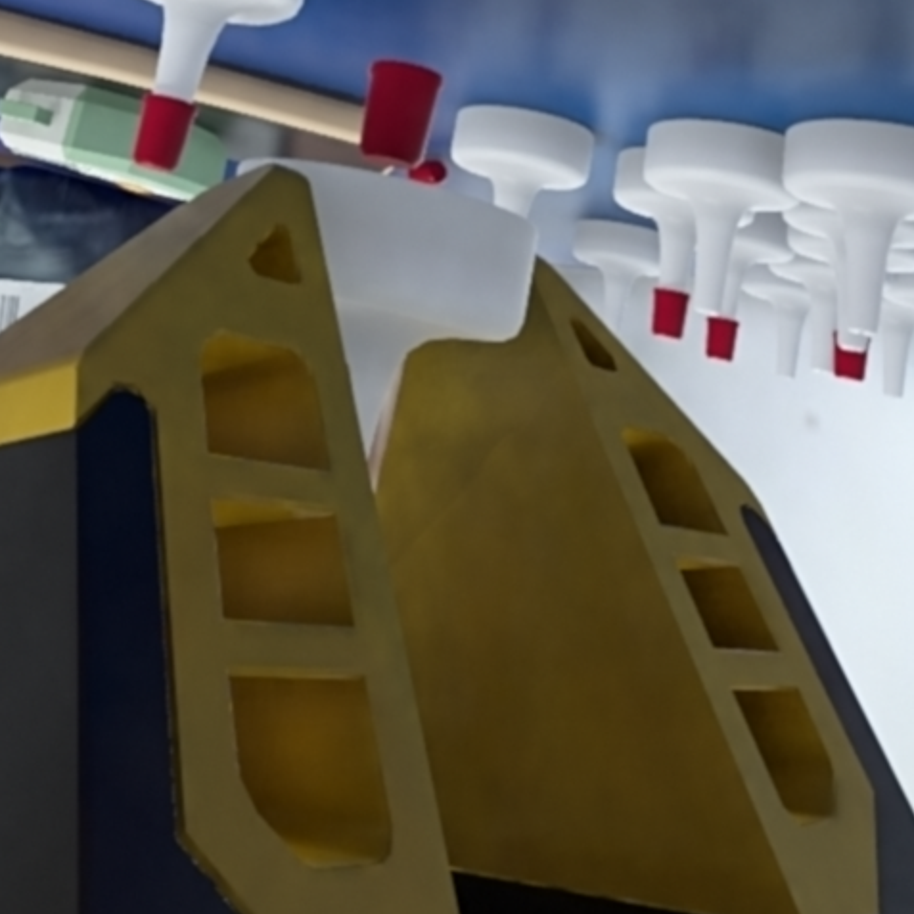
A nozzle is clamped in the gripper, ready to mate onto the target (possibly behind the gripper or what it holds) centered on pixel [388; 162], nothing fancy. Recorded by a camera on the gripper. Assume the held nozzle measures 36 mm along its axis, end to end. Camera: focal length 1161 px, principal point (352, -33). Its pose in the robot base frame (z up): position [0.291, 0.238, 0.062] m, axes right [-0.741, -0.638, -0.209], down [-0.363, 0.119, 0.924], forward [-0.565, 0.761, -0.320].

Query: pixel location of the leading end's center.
(387, 199)
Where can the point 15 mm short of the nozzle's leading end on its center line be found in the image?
(356, 344)
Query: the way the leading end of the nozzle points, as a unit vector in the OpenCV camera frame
[0.22, -0.92, 0.32]
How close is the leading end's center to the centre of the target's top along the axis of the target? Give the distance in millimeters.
4.4 mm
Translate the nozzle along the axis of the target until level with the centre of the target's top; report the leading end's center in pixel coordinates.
(395, 158)
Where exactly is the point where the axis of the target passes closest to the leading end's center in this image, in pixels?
(380, 202)
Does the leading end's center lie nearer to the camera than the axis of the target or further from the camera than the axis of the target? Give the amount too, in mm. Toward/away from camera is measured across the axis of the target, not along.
Nearer, 3.6 mm
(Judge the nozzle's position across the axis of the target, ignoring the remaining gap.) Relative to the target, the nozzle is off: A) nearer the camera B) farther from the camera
A
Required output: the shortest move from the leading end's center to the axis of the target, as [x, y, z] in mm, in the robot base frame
[-1.8, 3.1, 0.0]
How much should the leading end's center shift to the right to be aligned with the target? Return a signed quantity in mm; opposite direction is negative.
-0.6
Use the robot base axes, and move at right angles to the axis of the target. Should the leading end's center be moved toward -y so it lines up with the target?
No
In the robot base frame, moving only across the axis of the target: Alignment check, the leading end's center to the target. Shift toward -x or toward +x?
-x
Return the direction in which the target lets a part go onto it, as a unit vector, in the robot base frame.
[0.00, 0.00, -1.00]
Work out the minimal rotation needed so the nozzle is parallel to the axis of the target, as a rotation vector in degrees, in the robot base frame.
[0, 0, 0]
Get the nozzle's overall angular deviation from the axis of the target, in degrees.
0.4 degrees
